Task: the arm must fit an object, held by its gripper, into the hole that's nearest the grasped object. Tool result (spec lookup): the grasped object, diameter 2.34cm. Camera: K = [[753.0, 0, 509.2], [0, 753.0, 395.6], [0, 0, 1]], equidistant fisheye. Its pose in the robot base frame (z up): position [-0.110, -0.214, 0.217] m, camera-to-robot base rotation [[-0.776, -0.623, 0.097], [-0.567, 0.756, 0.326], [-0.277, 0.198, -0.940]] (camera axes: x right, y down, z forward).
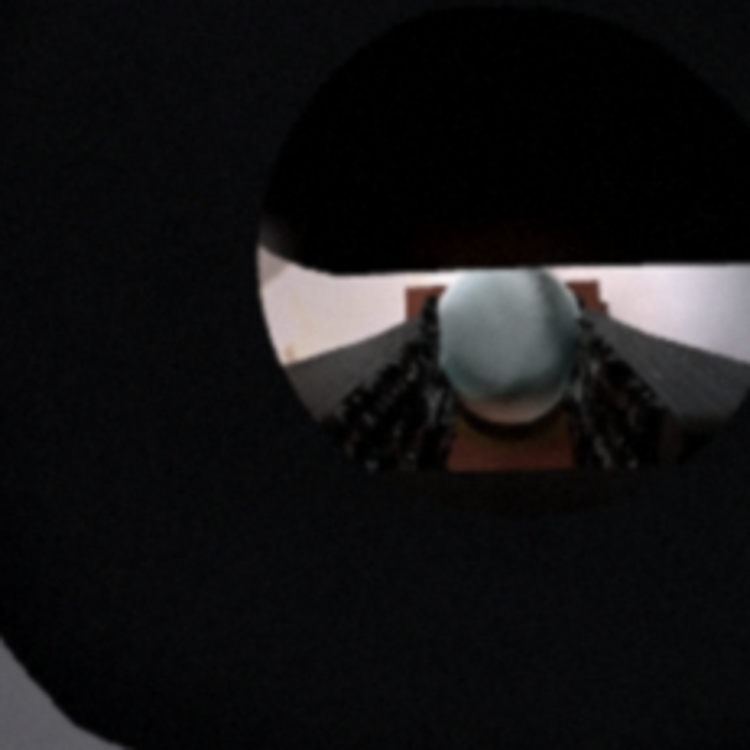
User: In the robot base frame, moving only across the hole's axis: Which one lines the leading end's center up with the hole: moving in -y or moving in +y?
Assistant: +y
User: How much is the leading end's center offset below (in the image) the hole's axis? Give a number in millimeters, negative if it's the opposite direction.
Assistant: -2.0
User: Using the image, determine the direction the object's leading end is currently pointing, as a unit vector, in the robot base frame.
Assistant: [-0.02, 0.44, -0.90]
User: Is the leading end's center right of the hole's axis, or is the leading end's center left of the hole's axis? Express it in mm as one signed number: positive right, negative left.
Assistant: -0.3
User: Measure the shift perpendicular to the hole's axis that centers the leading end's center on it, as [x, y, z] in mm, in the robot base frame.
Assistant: [-1.5, 1.2, 0.5]
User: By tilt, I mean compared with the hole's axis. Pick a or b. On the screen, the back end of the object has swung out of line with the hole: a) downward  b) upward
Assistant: b
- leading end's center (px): (509, 361)
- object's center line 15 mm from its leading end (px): (508, 342)
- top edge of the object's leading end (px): (510, 301)
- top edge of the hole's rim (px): (511, 313)
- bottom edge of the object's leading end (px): (509, 423)
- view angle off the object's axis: 12.3 deg
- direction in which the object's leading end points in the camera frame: [0.02, 0.17, 0.99]
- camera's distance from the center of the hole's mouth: 14.8 cm
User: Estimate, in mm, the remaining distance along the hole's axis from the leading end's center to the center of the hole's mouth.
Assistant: Hard to tell from nearly end-on: probably 4 to 19 mm. A look from the side would help.
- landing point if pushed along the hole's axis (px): (509, 366)
